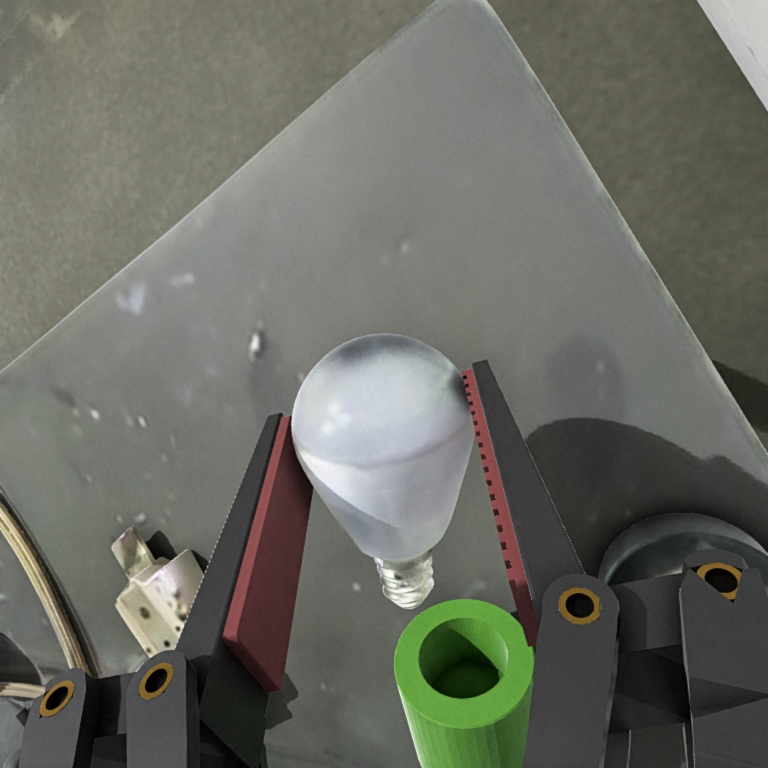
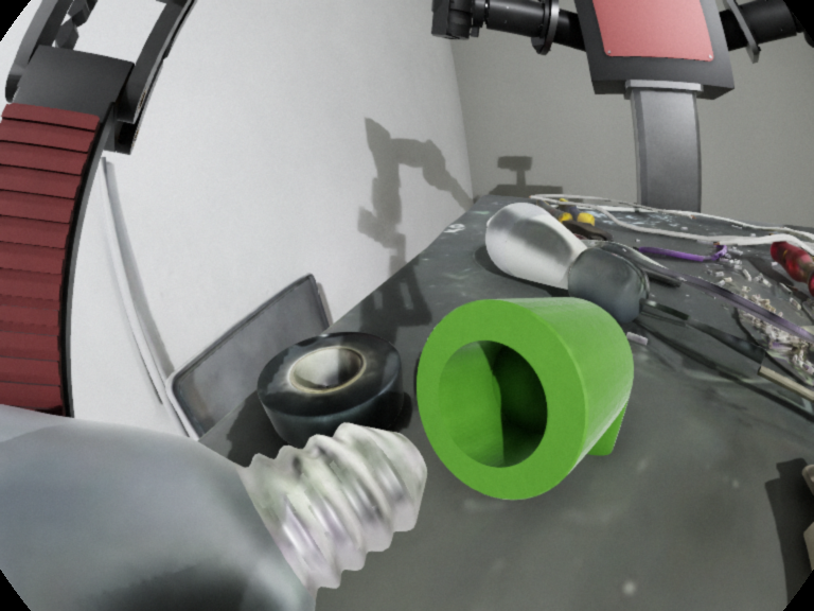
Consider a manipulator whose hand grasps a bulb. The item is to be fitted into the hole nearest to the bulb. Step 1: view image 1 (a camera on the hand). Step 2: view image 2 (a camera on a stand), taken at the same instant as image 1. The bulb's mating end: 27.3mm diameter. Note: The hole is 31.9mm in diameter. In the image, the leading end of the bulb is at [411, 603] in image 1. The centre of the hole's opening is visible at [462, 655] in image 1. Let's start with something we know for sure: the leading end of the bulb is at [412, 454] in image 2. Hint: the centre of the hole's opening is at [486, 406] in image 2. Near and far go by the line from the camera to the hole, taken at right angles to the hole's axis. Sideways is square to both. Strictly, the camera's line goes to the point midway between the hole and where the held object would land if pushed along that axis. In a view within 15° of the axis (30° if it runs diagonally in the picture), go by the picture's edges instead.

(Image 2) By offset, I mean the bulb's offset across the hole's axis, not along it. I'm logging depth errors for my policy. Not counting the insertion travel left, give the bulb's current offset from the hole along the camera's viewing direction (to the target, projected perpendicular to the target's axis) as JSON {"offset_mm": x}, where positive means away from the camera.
{"offset_mm": -13}

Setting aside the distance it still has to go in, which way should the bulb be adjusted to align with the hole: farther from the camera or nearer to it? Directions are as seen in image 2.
Farther

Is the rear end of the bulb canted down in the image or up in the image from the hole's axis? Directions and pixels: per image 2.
Down

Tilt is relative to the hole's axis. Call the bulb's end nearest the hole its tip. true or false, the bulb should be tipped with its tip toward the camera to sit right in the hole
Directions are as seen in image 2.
false

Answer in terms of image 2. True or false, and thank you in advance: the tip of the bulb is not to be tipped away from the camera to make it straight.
False
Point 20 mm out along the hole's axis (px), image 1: [455, 616]
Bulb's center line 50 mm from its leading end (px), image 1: [387, 459]
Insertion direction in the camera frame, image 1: [0.19, 0.88, 0.44]
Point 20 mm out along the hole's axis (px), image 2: [425, 431]
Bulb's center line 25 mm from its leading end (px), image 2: [241, 544]
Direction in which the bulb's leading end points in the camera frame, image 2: [0.76, -0.25, 0.60]
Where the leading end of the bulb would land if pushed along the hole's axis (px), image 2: [536, 396]
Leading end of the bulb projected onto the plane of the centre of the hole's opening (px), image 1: [427, 672]
